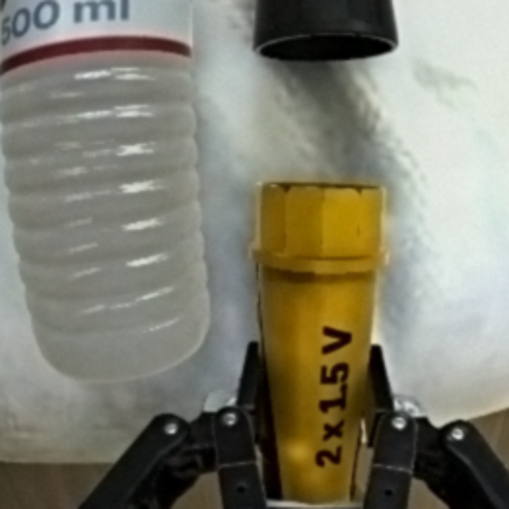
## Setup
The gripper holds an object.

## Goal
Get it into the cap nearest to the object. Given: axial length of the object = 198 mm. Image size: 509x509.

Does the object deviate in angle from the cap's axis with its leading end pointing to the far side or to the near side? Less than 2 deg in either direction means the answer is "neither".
Far side
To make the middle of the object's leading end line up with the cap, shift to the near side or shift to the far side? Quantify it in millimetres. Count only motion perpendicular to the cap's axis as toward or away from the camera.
Hard to tell from this view: probably between 0.0 mm and 15.0 mm to the far side. I'd look again from closer, or from another side.
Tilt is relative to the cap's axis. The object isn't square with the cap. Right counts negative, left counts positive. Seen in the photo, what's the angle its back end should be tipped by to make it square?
-4°
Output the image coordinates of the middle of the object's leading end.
(321, 185)
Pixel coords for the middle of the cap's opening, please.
(325, 49)
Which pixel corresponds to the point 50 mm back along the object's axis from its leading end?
(316, 319)
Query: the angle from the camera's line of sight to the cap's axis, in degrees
78 deg
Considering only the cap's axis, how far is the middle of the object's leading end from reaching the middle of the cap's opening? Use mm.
49.0 mm
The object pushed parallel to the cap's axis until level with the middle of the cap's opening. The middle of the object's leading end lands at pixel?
(315, 47)
